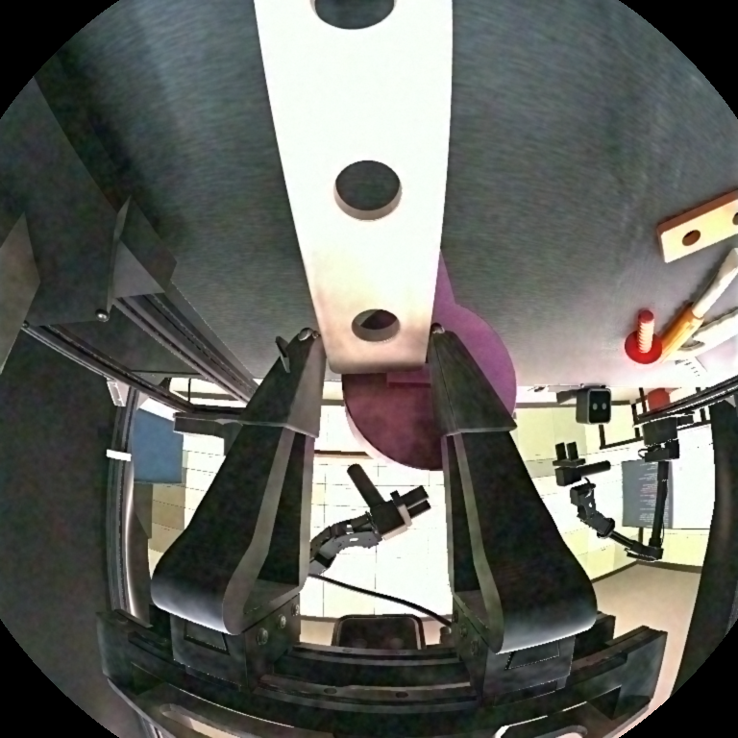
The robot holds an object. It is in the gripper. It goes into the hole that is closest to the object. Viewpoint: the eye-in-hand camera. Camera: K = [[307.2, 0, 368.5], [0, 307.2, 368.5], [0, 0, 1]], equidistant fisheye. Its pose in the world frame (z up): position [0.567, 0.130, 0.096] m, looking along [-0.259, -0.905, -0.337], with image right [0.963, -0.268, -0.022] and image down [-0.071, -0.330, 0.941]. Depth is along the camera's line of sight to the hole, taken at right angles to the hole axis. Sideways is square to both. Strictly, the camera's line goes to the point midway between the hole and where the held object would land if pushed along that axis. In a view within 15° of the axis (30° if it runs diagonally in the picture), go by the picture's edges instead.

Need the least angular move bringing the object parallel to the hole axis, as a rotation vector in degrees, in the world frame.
[15, -5, -6]
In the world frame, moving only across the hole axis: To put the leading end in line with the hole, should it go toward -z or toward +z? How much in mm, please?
+z, 1 mm
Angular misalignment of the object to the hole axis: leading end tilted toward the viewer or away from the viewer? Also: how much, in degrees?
Toward, 12°
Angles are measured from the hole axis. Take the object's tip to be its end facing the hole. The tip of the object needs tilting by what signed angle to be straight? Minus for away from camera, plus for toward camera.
-12°
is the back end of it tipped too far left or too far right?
left
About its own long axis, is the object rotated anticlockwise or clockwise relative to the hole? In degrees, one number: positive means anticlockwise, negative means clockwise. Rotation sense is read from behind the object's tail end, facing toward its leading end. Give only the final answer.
2
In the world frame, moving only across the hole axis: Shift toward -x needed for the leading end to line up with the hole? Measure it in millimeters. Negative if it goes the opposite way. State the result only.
-18
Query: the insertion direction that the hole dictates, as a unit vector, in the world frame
[-0.31, -0.95, 0.00]
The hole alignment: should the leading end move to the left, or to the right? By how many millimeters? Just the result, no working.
Right, 18 mm
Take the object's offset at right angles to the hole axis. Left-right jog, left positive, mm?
-18 mm
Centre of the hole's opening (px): (435, 375)
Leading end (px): (377, 366)
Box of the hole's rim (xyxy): [386, 361, 481, 389]
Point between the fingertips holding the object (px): (375, 334)
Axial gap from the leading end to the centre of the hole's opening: 3 mm
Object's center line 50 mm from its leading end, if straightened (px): (399, 266)
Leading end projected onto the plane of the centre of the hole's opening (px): (376, 369)
